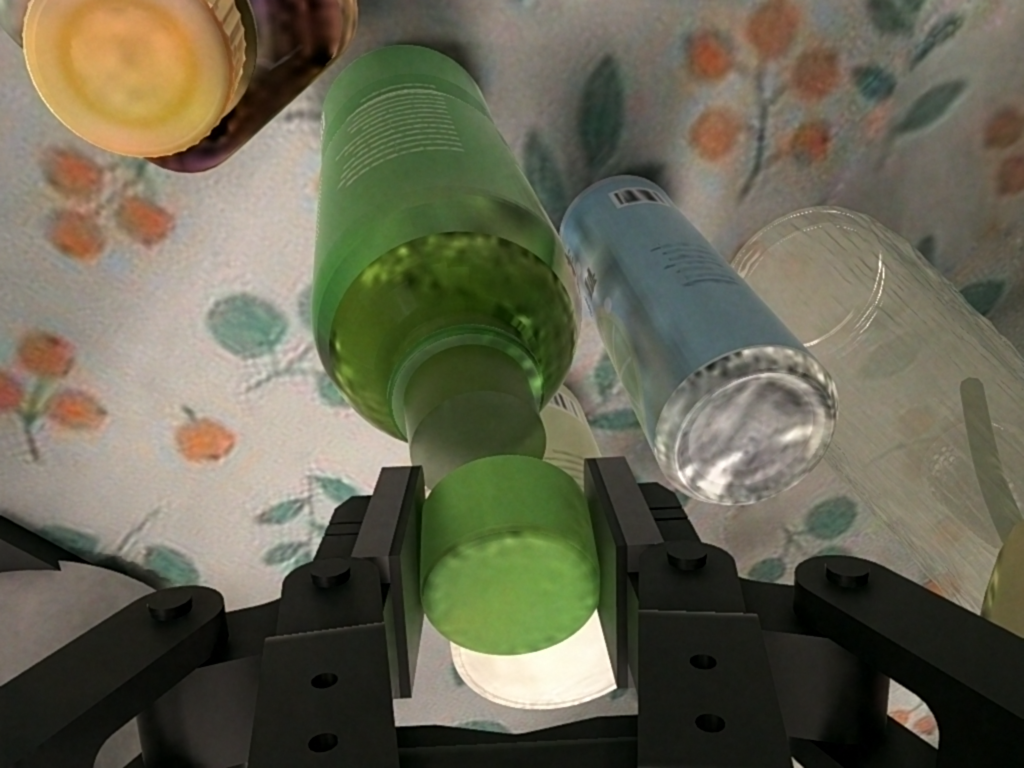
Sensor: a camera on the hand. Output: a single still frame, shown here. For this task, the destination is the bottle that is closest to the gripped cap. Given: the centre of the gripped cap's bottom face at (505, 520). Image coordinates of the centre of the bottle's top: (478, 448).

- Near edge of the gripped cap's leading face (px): (490, 455)
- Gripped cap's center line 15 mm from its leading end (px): (511, 584)
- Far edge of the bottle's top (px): (491, 500)
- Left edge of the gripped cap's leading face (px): (422, 535)
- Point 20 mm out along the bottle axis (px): (494, 518)
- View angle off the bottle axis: 37 degrees
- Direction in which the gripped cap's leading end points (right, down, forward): [-0.07, -0.55, 0.83]
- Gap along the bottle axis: 1.91 cm
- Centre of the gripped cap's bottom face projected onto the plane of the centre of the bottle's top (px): (489, 454)
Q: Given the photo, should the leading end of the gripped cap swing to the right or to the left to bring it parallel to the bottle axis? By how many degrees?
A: Left, 6 degrees
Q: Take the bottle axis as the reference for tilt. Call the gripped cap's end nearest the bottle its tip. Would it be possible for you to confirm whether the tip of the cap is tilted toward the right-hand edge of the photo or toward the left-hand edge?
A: It is tilted toward the right-hand edge.
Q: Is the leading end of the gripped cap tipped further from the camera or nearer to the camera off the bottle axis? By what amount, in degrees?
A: 0 degrees
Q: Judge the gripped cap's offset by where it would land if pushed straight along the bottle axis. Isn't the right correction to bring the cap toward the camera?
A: Yes
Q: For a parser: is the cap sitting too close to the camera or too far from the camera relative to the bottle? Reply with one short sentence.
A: It is too far from the camera.
